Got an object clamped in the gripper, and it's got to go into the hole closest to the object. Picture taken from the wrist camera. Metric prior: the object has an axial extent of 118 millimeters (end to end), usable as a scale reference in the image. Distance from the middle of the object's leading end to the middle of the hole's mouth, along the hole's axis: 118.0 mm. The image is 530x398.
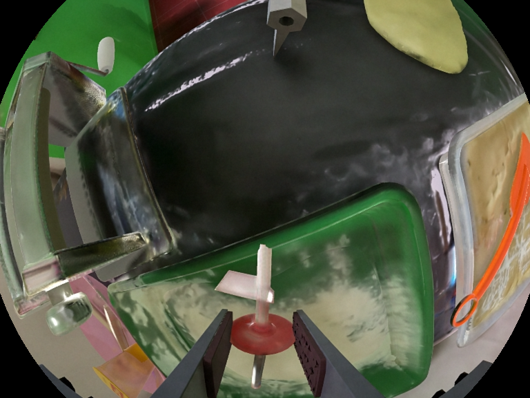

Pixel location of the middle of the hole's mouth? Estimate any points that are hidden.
(286,21)
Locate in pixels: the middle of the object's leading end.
(264,242)
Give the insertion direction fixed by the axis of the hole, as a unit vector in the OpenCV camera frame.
[0.05, -0.99, -0.11]
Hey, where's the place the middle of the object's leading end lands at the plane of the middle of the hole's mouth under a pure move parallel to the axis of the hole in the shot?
(275,20)
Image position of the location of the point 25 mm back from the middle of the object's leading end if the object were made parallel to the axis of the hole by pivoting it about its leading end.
(262,288)
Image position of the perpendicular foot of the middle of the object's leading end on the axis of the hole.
(277,243)
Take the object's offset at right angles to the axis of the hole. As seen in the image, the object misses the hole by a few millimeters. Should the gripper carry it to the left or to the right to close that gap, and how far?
To the right, 5.9 mm
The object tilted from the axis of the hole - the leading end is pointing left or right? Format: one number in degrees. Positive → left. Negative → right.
0.2
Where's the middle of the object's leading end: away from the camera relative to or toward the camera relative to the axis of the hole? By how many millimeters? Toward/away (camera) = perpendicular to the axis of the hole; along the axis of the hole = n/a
0.0 mm
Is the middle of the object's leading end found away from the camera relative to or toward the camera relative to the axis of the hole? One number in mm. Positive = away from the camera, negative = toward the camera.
0.0
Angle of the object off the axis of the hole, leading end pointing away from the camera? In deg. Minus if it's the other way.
1.3
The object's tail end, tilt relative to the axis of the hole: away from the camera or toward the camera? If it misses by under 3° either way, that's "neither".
neither
